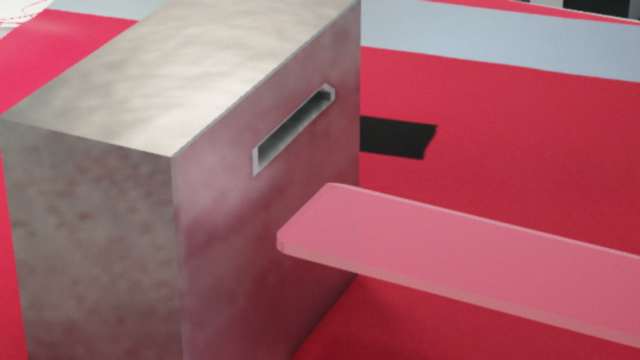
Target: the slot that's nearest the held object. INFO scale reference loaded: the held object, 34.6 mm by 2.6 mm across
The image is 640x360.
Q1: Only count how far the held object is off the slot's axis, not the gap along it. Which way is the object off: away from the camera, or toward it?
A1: toward
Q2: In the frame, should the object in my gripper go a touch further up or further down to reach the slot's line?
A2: up
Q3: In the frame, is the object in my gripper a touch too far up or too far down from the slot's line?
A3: down
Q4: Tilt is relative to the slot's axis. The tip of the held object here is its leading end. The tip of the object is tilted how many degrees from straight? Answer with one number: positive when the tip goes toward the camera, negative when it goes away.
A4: +1.7°
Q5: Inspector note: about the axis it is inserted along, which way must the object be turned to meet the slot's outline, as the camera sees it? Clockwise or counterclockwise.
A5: counterclockwise
